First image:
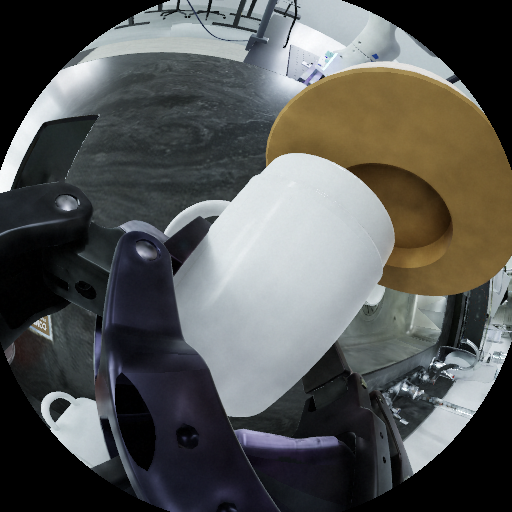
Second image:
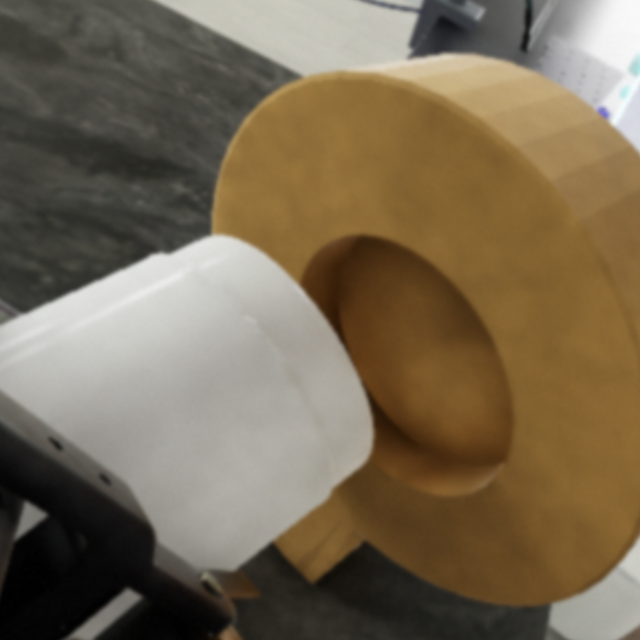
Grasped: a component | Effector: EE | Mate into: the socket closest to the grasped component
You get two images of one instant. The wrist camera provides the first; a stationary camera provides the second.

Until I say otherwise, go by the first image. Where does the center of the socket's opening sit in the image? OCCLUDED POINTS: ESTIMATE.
(384, 226)

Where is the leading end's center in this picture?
(329, 210)

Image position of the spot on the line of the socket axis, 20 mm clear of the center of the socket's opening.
(372, 259)

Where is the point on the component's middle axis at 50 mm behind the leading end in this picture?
(262, 297)

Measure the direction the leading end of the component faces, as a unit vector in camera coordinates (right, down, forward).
[0.63, -0.78, 0.03]

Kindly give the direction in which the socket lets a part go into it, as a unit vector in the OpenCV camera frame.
[0.57, -0.80, 0.22]

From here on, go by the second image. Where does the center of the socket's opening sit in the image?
(396, 373)

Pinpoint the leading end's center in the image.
(288, 354)

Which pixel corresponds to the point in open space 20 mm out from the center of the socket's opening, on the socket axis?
(335, 411)

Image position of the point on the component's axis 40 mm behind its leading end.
(138, 445)

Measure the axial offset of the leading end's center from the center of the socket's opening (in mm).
9.4 mm

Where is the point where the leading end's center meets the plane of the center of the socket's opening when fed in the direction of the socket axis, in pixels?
(316, 339)

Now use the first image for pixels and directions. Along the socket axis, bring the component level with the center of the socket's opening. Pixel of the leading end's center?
(336, 197)

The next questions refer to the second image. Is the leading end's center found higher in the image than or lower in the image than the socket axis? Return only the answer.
higher

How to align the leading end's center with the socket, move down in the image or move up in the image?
down

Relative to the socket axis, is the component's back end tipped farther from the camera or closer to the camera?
farther

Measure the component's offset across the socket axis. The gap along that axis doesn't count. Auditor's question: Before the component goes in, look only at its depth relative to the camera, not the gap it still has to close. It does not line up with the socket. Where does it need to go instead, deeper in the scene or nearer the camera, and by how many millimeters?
Nearer the camera, 22.1 mm

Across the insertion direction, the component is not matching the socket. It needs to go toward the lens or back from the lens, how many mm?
Toward the lens, 22.1 mm.
